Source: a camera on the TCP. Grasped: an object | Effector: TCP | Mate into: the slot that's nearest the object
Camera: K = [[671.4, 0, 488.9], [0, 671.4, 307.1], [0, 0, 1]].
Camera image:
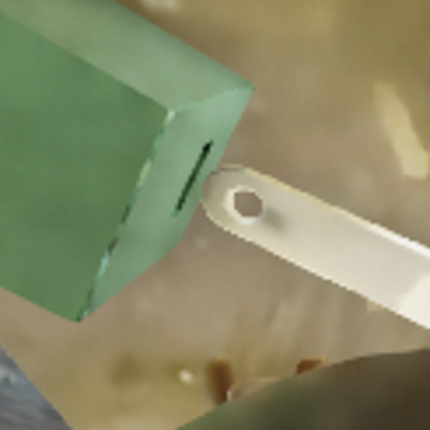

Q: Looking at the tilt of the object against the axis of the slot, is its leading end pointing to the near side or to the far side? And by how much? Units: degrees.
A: far side, 1°

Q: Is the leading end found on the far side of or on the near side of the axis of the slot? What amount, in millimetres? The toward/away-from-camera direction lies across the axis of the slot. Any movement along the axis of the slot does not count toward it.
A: Hard to tell from this view: somewhere between 1.0 mm to the far side and 15.0 mm to the far side. A closer look or another angle would help.
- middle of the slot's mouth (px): (191, 179)
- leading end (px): (203, 183)
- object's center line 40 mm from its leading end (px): (373, 262)
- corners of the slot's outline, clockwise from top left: (205, 144), (214, 139), (179, 213), (169, 219)
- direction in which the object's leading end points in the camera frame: [-0.88, -0.41, -0.23]
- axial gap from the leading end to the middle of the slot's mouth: 1.3 mm
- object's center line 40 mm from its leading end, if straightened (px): (367, 274)
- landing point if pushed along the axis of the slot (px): (197, 180)
